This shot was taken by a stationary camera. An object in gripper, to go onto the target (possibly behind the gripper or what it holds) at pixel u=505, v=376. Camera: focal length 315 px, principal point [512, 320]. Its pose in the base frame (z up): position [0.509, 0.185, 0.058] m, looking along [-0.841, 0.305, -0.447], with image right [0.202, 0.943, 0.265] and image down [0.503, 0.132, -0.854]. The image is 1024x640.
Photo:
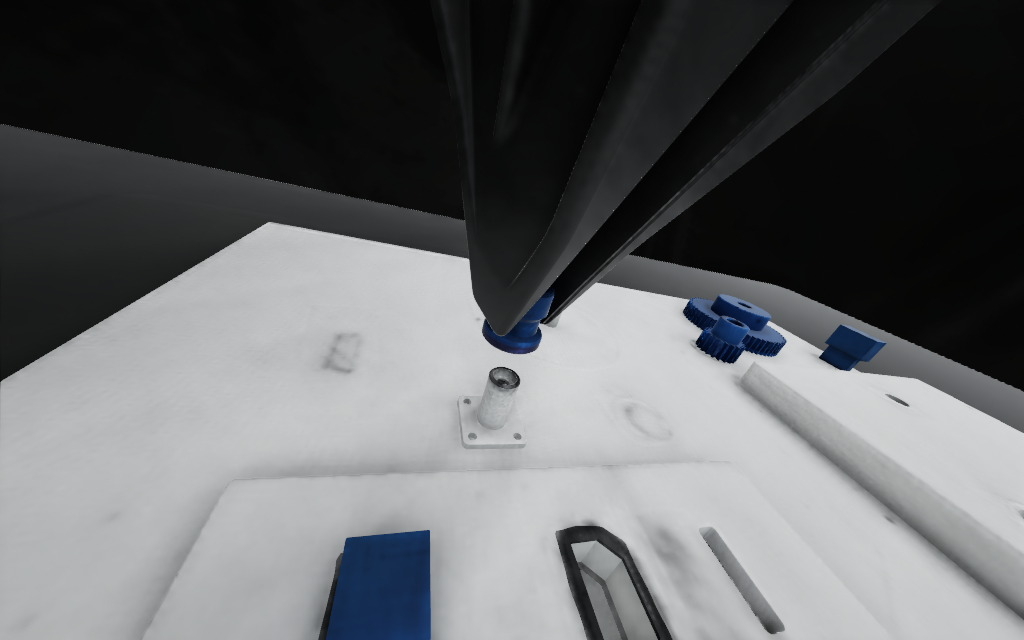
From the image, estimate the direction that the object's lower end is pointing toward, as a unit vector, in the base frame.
[-0.01, 0.02, -1.00]

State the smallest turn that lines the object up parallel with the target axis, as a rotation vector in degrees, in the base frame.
[-1, -1, 0]

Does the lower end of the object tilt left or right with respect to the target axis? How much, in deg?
0.6° right

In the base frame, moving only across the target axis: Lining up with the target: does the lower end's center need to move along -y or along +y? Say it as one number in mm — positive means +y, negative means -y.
1.4

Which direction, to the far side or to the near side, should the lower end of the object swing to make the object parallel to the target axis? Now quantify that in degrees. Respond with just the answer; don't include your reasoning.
0.9° to the near side

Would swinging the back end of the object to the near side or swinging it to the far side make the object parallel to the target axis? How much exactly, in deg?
0.9° to the far side

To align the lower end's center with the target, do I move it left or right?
right
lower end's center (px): [510, 337]
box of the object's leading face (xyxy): [481, 321, 538, 355]
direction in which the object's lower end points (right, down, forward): [-0.25, 0.85, 0.46]
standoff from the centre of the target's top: 11.1 mm
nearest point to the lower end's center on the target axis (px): [516, 340]
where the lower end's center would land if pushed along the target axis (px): [499, 373]
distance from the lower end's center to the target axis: 1.8 mm
